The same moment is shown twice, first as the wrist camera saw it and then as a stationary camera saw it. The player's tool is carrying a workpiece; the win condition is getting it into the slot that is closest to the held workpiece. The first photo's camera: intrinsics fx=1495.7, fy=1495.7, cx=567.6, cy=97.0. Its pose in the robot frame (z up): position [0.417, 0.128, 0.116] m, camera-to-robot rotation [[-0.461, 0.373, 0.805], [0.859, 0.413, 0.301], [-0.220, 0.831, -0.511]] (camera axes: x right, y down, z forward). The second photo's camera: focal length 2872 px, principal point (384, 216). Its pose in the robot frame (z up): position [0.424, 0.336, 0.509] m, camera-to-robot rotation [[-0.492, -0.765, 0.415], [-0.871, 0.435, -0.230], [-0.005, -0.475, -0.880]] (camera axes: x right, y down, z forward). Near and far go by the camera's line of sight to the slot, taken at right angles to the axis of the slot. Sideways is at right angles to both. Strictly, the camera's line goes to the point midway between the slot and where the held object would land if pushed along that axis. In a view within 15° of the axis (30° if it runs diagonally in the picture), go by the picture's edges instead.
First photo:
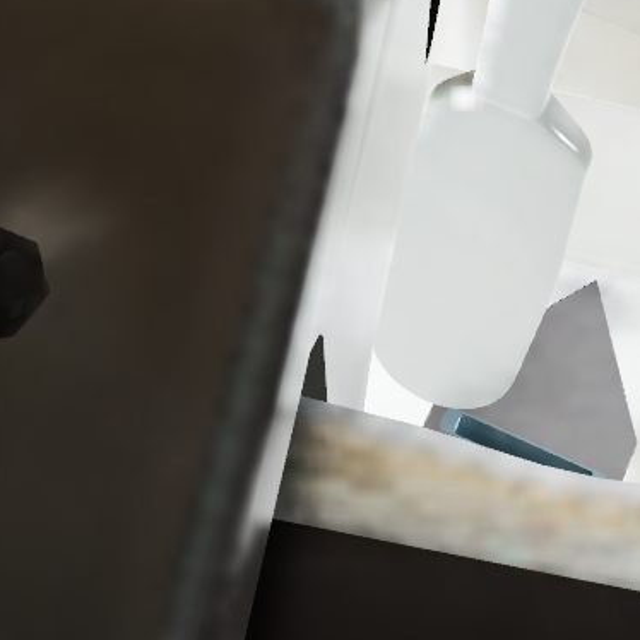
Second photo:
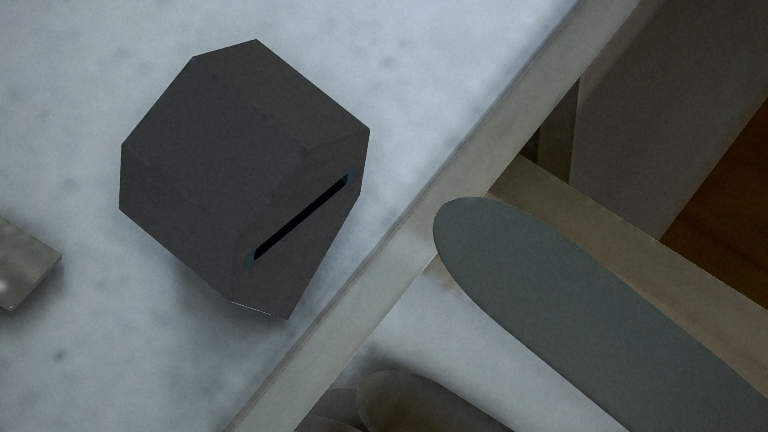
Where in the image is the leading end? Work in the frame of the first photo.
(427, 398)

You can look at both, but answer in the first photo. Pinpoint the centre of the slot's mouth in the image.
(523, 452)

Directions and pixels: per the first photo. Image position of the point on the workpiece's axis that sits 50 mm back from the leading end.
(465, 281)

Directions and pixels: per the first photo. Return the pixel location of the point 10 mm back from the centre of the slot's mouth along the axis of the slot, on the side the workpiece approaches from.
(532, 436)

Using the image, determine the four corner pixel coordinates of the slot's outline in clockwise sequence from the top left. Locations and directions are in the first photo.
(461, 412), (594, 472), (587, 493), (452, 432)

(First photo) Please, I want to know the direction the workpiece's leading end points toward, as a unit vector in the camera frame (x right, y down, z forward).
[-0.18, 0.49, 0.85]

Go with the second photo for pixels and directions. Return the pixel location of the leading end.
(442, 206)

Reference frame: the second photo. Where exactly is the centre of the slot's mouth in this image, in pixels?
(301, 216)

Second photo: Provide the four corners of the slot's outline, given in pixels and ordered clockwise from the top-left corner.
(254, 250), (348, 172), (346, 183), (253, 262)

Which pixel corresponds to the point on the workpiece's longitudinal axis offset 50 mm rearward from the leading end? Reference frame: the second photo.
(646, 372)

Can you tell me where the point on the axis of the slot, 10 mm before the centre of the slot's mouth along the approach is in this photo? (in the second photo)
(340, 248)

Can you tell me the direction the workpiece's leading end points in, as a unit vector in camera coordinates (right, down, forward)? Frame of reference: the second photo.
[-0.73, -0.60, 0.32]

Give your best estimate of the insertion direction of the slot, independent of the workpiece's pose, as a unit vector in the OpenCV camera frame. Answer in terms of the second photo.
[-0.74, -0.59, 0.32]

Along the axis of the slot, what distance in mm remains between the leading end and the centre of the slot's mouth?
18.5 mm

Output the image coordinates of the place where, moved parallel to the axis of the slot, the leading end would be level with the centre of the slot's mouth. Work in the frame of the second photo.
(369, 148)

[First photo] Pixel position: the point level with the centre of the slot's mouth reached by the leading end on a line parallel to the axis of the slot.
(417, 431)

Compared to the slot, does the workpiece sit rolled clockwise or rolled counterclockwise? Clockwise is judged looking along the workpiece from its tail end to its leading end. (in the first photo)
counterclockwise

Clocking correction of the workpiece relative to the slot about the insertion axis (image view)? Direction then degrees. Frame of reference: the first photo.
CW 2 deg

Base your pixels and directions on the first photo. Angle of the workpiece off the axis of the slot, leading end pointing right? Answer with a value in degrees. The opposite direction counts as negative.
0

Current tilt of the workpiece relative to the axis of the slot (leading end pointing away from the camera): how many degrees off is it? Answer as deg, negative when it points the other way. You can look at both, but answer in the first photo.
-1

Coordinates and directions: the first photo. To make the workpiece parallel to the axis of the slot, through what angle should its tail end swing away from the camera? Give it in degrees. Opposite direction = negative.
-1
